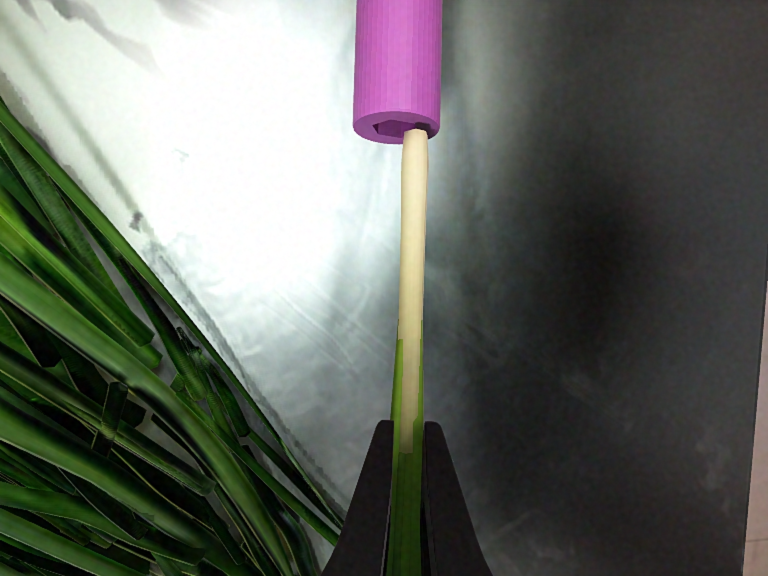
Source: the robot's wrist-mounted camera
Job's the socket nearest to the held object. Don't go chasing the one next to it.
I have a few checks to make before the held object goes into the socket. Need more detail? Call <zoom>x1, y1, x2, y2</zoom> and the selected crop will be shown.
<zoom>290, 50, 520, 280</zoom>
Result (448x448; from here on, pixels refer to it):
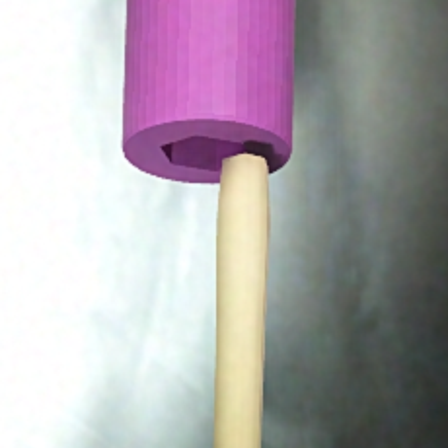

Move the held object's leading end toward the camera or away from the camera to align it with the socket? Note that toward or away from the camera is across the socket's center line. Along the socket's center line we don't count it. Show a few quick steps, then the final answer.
Leading end at (245, 153), socket at (206, 154)
Gap along the axis ≈ 1.8 mm
Pushed straight in, it lands at (246, 139)
Its miss has a component of 15.4 px toward the camera
Scale that way ≈ 3.09 px/mm
Offset = 15.4 / 3.09 = 5.0 mm
Answer: away

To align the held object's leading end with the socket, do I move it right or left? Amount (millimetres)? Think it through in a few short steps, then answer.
Leading end at (245, 153), socket at (206, 154)
Gap along the axis ≈ 1.8 mm
Pushed straight in, it lands at (246, 139)
Its miss has a component of 38.9 px right
Scale that way ≈ 7.89 px/mm
Offset = 38.9 / 7.89 = 4.9 mm
Answer: left, 4.9 mm

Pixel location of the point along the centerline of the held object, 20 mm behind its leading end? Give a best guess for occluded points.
(241, 311)

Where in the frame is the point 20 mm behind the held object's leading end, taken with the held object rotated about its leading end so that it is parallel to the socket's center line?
(242, 311)
